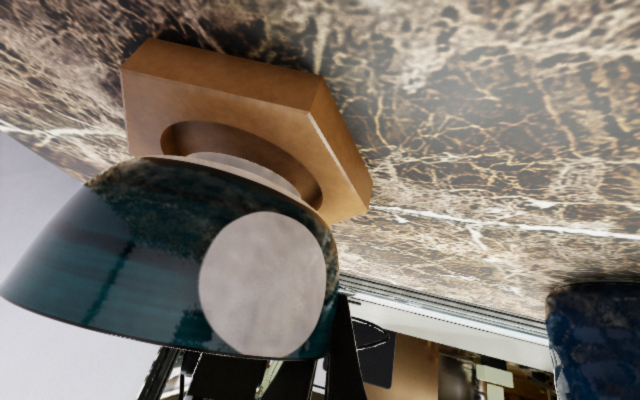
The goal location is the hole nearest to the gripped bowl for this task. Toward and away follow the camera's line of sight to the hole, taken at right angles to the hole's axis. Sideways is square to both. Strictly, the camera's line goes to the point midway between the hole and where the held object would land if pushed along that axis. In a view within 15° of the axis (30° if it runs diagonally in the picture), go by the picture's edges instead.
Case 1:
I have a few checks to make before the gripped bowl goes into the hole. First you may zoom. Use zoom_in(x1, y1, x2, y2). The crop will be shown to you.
zoom_in(110, 20, 440, 350)
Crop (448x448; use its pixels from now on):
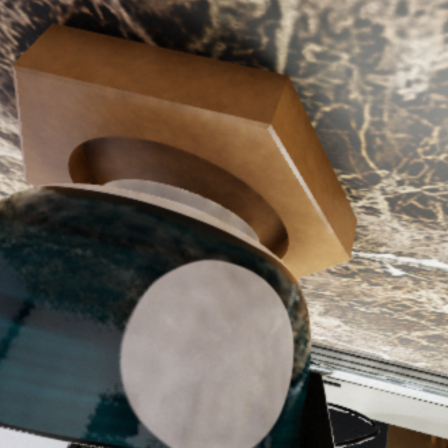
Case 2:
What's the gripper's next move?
Swing the gripped bowl's back end 3° left and 5° closer to the camera, pivoting on its leading end. Move the gripped bowl 0.0049 m farther from the camera. Then push it straight in.
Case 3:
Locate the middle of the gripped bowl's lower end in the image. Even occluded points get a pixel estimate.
(183, 224)
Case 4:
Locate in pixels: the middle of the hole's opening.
(182, 220)
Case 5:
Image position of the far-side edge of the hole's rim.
(167, 254)
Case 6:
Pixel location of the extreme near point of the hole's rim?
(209, 161)
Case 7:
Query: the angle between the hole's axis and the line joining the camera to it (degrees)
64°
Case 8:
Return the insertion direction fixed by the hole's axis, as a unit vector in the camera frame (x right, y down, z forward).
[0.24, -0.85, 0.47]
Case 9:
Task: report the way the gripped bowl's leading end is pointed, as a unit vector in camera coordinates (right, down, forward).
[0.22, -0.90, 0.37]
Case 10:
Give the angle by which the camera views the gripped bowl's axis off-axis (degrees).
70°
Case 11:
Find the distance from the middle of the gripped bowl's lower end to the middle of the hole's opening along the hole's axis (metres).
0.0039 m
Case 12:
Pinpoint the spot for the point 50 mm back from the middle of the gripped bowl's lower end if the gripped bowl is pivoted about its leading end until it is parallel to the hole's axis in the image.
(122, 359)
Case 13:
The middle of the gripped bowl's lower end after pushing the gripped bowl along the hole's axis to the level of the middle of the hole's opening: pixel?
(187, 215)
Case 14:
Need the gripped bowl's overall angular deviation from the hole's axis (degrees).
6°
